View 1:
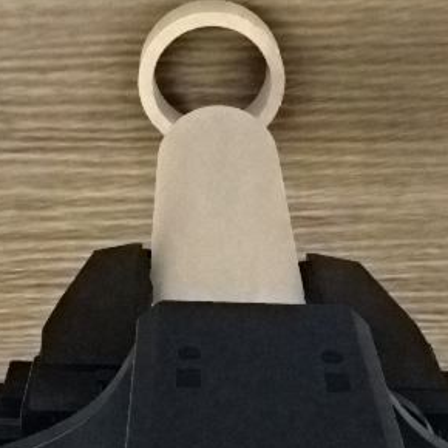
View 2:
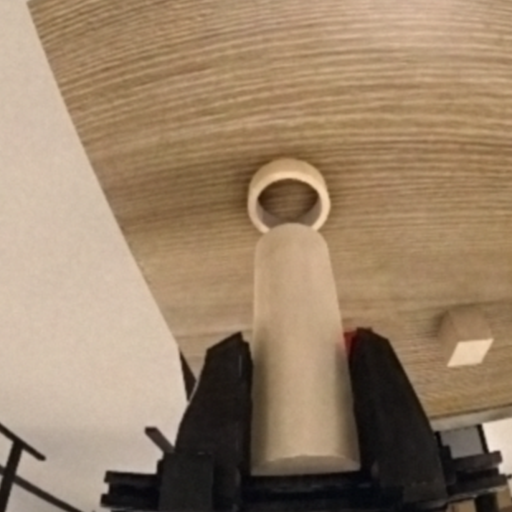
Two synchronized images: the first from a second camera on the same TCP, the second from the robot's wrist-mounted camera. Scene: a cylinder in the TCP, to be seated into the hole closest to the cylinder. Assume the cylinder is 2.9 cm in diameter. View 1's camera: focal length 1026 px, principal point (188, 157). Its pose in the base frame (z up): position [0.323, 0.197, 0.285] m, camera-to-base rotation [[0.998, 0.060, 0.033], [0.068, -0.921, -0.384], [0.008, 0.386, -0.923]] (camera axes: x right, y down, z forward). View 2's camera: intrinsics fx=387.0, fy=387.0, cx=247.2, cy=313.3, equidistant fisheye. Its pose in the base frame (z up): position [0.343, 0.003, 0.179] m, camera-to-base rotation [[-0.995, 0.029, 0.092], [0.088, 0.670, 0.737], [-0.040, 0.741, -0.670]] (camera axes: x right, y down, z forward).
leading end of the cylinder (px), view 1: (217, 161)
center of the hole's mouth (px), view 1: (211, 83)
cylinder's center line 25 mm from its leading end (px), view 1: (220, 207)
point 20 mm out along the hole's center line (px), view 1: (213, 108)
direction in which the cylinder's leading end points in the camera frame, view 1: [0.00, -0.40, 0.92]
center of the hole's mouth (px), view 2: (289, 207)
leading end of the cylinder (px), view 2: (291, 252)
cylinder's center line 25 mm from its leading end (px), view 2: (295, 296)
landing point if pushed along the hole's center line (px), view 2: (287, 198)
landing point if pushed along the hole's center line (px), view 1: (212, 102)

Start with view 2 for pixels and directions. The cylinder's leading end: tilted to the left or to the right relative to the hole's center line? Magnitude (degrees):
1° left

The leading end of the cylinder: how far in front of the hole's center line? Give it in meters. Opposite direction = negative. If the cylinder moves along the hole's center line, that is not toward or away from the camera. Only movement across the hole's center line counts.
+0.0054
